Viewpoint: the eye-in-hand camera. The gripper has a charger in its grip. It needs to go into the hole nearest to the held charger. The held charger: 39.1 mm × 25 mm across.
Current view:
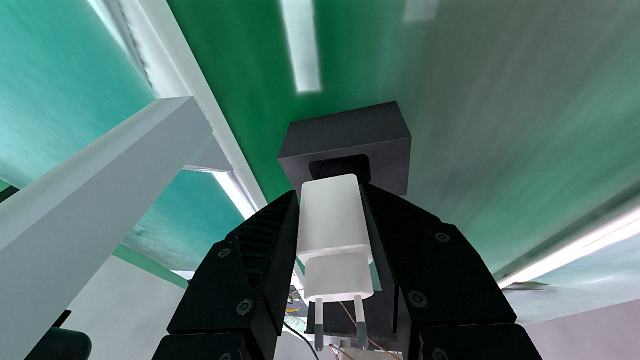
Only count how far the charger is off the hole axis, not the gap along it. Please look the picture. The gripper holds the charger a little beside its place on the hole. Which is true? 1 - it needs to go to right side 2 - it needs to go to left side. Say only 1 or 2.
1
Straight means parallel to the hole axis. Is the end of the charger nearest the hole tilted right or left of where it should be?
left
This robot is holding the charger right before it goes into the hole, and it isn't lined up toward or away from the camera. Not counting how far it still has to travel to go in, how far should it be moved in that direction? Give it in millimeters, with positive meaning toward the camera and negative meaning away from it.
+3.1 mm
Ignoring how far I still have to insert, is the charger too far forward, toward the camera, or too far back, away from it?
It's too far back.
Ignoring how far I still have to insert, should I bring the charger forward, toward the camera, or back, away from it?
I should bring it forward.
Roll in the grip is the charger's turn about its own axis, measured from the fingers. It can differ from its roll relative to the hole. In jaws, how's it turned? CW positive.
-7°
